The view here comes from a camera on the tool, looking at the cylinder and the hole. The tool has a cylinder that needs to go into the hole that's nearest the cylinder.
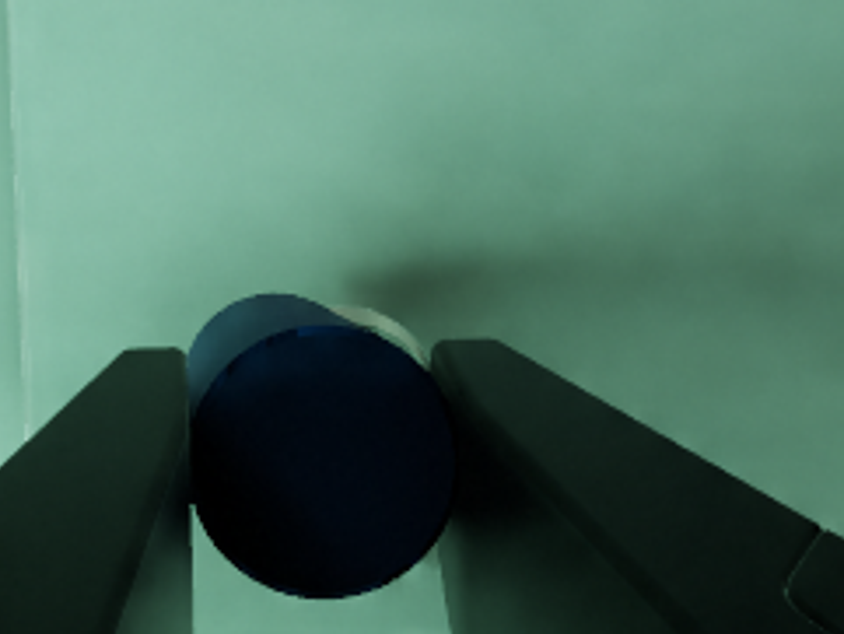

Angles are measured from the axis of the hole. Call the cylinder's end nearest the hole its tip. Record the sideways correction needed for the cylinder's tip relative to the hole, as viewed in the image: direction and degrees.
Right, 8.2°
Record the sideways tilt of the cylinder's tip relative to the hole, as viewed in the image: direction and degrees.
Left, 8.2°
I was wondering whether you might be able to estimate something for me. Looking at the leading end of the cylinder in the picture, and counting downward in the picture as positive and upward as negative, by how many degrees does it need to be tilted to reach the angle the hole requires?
+9.4°
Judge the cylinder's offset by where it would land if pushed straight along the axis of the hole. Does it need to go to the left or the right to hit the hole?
right
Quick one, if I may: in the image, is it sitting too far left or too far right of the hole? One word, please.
left
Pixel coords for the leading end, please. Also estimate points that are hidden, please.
(274, 385)
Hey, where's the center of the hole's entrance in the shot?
(344, 395)
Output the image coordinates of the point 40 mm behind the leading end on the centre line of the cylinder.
(312, 443)
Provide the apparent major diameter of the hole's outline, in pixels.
179 px
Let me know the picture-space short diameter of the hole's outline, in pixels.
175 px
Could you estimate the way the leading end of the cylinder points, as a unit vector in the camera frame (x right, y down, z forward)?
[0.00, -0.02, 1.00]
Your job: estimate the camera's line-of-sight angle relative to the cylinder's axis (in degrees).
6.3°
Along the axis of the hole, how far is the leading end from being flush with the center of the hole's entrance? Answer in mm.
Hard to tell from nearly end-on: probably 1 to 18 mm. A side view would settle it.
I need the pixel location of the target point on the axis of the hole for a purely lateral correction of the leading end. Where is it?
(337, 384)
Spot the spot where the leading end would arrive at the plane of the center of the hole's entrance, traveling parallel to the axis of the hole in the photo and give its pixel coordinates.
(287, 395)
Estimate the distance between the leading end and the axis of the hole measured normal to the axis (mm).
5.4 mm
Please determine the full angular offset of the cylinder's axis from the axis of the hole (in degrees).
12.5°
